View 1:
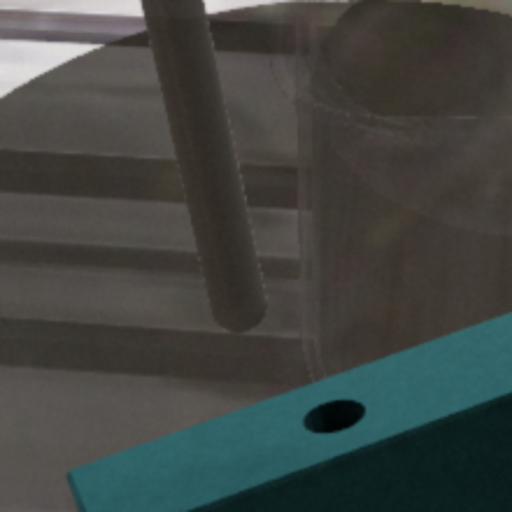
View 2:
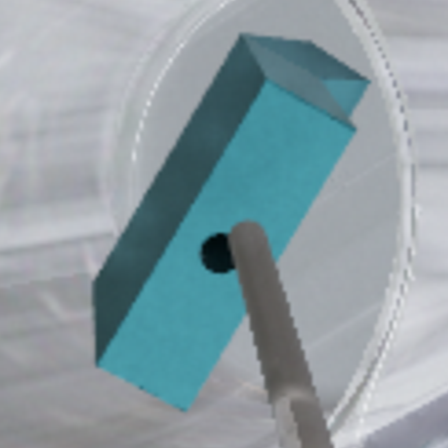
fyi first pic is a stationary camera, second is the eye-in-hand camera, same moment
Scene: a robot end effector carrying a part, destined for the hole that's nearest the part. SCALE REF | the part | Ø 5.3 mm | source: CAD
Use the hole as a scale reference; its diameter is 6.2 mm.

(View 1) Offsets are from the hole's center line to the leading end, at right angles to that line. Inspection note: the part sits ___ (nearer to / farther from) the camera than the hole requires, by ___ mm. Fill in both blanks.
Nearer to, 1.8 mm

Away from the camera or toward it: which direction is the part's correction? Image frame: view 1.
Away from the camera.

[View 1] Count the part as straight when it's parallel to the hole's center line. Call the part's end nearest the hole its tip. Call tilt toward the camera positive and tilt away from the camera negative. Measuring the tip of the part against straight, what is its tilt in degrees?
+2.2°

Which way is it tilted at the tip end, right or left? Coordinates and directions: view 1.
left
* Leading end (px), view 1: (244, 329)
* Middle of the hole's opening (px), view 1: (334, 416)
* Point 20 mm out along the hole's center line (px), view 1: (287, 231)
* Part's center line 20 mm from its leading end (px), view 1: (200, 128)
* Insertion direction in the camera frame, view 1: [0.23, 0.89, 0.39]
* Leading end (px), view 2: (246, 233)
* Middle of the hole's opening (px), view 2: (220, 253)
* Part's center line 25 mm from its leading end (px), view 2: (261, 288)
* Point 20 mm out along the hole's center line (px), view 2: (230, 288)
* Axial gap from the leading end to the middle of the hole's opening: 12.2 mm
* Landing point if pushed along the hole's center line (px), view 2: (239, 214)
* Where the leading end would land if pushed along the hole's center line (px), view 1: (274, 441)

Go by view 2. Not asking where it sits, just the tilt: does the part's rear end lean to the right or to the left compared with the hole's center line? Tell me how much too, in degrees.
0.0°
